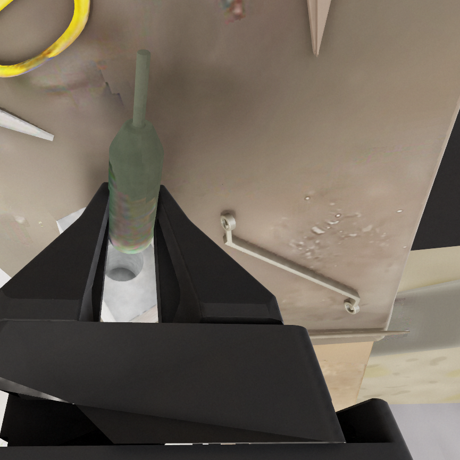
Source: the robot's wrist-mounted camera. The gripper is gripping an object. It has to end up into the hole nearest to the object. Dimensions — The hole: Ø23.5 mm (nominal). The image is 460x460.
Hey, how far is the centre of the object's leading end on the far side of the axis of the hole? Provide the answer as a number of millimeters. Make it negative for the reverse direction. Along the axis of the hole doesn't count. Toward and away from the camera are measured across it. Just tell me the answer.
2
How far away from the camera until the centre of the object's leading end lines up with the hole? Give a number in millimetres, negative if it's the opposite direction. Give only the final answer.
-2
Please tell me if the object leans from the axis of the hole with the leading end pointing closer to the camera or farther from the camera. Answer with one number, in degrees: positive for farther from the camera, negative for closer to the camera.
-13
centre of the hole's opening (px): [121, 260]
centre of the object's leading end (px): [130, 237]
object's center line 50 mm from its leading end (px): [136, 149]
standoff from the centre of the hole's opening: 25 mm
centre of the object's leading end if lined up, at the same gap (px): [123, 240]
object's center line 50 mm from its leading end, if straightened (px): [137, 171]
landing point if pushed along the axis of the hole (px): [128, 258]
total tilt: 13 degrees
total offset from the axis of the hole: 4 mm
